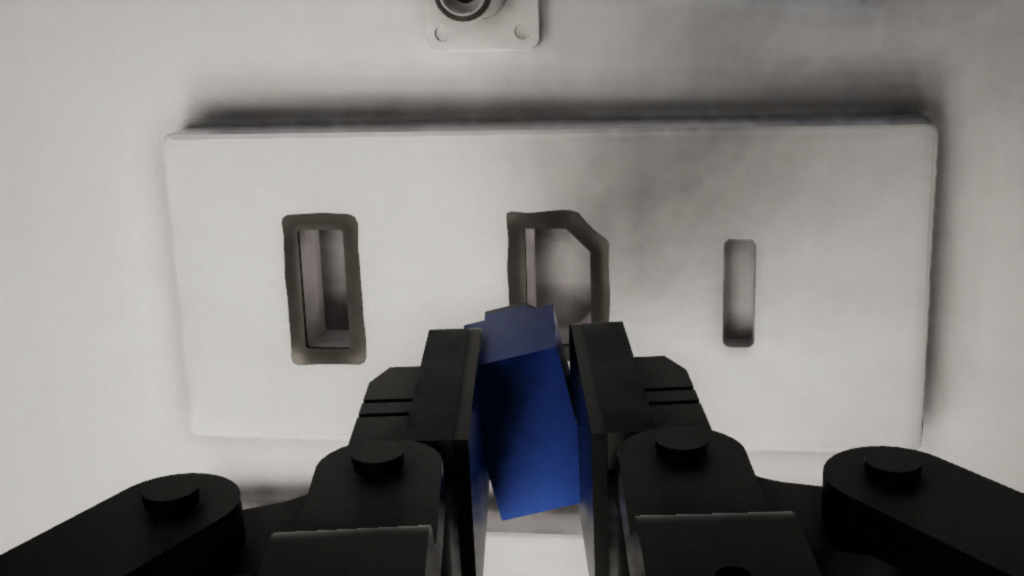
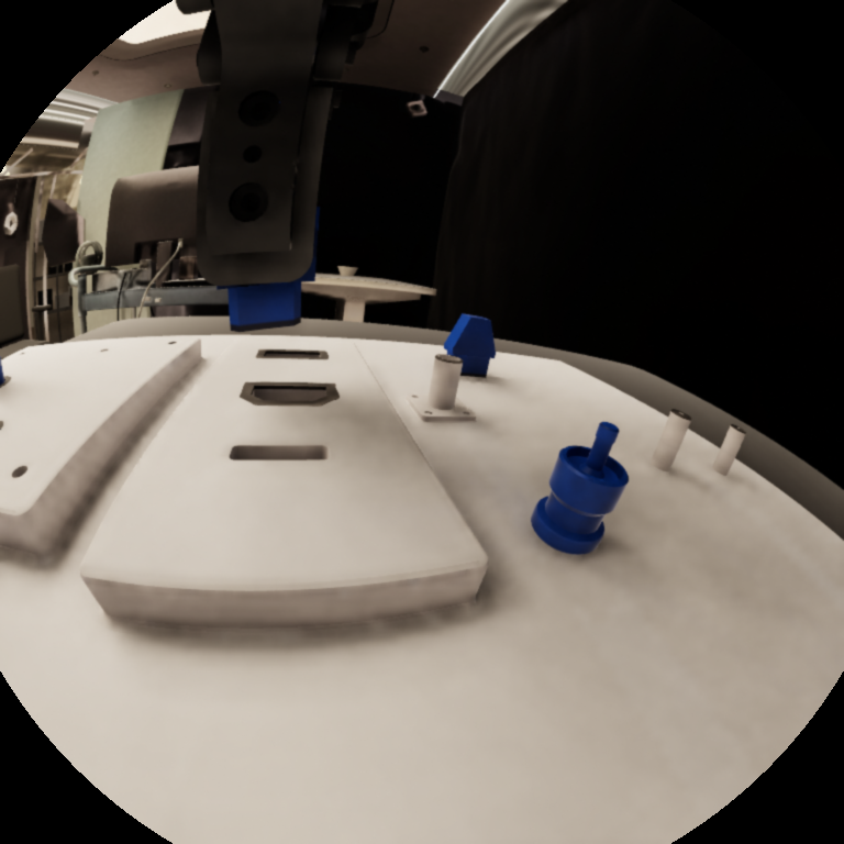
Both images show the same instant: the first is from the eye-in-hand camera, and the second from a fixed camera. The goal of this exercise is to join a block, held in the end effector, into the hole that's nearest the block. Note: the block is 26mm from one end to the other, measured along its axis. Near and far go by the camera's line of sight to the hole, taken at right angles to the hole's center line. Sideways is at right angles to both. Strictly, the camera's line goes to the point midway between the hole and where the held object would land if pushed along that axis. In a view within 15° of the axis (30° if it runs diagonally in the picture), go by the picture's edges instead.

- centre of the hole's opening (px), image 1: (557, 288)
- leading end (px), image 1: (526, 358)
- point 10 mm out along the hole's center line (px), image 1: (550, 305)
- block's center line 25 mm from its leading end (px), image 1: (528, 431)
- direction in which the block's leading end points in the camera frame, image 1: [0.00, -0.30, 0.95]
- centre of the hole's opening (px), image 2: (288, 392)
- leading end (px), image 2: (265, 323)
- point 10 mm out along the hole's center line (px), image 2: (289, 351)
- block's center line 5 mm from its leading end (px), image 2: (264, 302)
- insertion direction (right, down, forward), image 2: [-0.16, 0.90, 0.40]
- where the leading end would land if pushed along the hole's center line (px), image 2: (264, 388)
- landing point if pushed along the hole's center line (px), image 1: (540, 327)
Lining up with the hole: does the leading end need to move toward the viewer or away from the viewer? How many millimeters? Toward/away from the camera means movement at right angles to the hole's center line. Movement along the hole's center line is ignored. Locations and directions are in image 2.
toward, 3.3 mm
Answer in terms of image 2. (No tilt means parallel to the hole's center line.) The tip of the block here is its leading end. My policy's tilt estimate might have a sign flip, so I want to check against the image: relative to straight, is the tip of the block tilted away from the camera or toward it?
The tip is tilted away from the camera.
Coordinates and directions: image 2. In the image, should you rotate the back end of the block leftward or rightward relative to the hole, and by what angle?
Rightward, 5°
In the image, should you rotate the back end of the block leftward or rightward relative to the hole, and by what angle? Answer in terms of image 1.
Leftward, 9°
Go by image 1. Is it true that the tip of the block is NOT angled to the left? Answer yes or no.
no
